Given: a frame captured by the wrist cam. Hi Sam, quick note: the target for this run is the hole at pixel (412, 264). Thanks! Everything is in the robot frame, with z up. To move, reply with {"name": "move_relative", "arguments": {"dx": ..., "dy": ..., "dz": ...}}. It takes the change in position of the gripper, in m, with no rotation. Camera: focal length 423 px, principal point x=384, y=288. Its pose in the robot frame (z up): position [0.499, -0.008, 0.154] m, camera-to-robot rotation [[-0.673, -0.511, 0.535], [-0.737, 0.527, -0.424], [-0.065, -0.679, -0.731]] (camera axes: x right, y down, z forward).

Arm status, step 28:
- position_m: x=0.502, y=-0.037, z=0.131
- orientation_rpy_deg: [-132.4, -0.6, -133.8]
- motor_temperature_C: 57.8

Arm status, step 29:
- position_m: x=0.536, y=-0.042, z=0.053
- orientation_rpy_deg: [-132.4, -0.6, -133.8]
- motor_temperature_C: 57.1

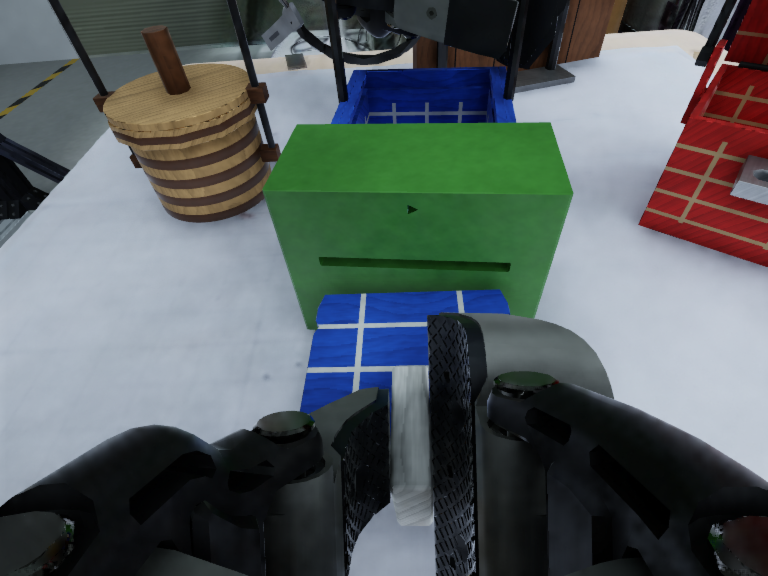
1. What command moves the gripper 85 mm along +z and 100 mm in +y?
{"name": "move_relative", "arguments": {"dx": 0.000, "dy": 0.100, "dz": 0.085}}
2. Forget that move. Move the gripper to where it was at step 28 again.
{"name": "move_relative", "arguments": {"dx": -0.034, "dy": 0.005, "dz": 0.078}}
